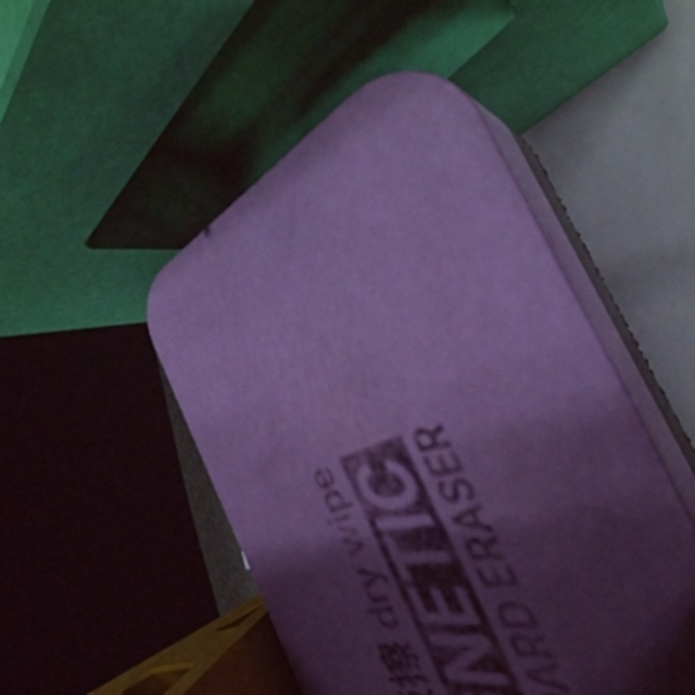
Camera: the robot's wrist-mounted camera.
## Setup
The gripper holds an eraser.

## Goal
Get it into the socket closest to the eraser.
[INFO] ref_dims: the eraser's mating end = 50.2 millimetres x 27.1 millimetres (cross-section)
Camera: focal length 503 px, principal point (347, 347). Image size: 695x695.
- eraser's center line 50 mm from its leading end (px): (481, 545)
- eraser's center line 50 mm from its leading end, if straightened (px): (475, 556)
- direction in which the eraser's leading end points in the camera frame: [-0.43, -0.90, 0.10]
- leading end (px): (311, 193)
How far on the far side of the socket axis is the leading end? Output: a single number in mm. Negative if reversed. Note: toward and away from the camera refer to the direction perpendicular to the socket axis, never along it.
4.5
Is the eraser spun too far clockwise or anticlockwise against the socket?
clockwise
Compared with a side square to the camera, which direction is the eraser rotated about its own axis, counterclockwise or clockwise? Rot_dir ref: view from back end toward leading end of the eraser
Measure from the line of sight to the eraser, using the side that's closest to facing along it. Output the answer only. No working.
counterclockwise
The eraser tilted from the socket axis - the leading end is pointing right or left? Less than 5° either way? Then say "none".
none
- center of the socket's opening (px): (285, 138)
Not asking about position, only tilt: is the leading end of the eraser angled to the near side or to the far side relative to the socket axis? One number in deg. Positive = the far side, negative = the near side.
-3
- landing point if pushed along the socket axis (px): (294, 155)
